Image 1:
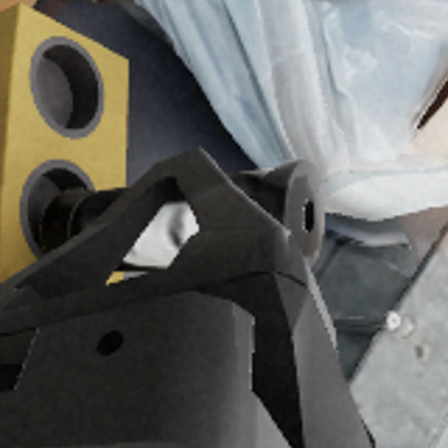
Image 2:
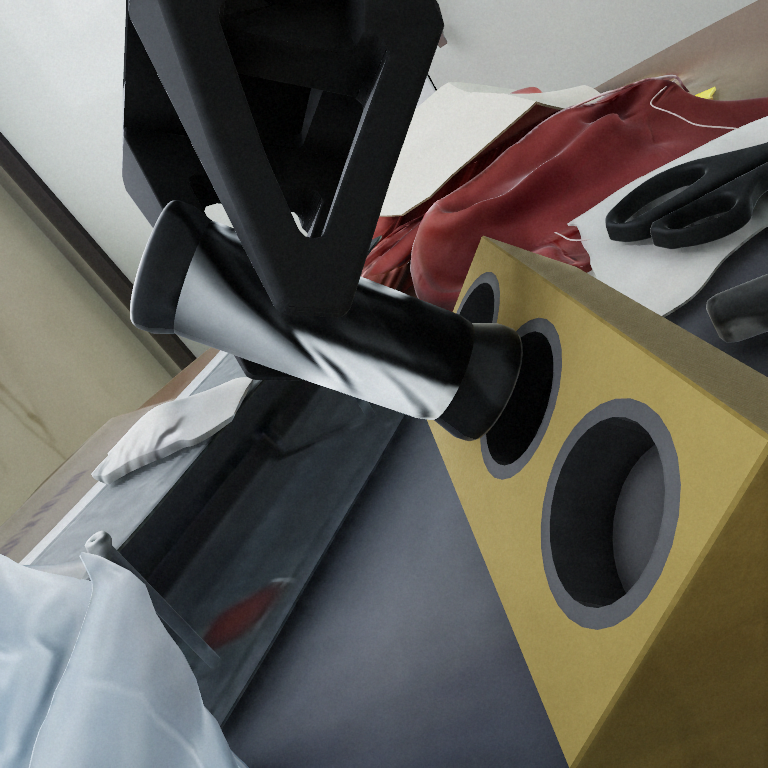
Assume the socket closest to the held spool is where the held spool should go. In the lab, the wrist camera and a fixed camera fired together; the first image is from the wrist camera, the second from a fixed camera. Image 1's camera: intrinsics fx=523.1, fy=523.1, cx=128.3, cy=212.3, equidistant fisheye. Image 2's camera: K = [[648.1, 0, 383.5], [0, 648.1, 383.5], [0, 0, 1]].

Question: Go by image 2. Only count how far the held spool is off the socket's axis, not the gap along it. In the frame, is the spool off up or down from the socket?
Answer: up

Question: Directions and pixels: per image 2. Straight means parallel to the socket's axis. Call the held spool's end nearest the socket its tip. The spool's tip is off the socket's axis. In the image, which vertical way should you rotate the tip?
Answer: Up

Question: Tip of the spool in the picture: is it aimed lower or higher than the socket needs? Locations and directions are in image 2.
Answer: lower

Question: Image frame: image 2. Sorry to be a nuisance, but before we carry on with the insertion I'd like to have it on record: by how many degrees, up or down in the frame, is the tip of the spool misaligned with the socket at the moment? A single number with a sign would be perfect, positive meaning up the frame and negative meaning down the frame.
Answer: -4.1°

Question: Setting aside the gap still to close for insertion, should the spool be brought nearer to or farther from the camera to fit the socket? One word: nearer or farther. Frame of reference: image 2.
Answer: nearer

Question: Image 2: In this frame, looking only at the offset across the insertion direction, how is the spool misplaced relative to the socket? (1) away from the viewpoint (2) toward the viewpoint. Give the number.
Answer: 1
